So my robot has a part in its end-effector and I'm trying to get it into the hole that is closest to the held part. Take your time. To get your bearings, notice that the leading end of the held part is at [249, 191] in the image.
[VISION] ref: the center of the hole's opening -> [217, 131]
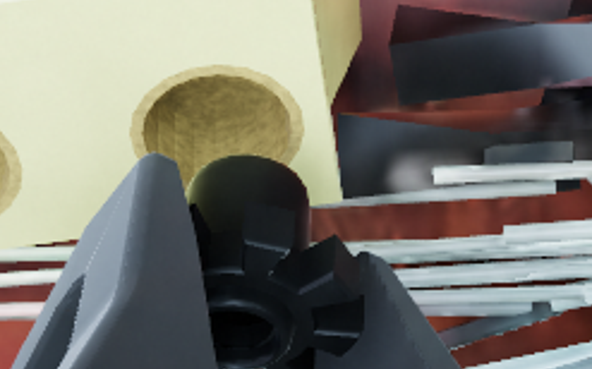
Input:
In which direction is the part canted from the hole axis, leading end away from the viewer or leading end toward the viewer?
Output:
Toward
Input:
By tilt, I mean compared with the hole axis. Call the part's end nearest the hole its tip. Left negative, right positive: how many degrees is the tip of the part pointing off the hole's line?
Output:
7°
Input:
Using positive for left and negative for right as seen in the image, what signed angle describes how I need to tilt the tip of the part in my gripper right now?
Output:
7°
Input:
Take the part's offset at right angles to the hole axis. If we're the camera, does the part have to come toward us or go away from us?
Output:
away from us
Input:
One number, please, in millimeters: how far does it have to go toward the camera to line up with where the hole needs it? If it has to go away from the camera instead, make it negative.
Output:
-2 mm
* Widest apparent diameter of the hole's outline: 149 px
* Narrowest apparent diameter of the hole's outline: 110 px
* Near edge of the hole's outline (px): [214, 74]
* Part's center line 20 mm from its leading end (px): [233, 340]
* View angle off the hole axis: 42 deg
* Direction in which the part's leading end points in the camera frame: [0.05, -0.60, 0.80]
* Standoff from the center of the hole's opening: 13 mm
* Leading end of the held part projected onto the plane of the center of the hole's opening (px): [244, 116]
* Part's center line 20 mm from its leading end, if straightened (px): [257, 333]
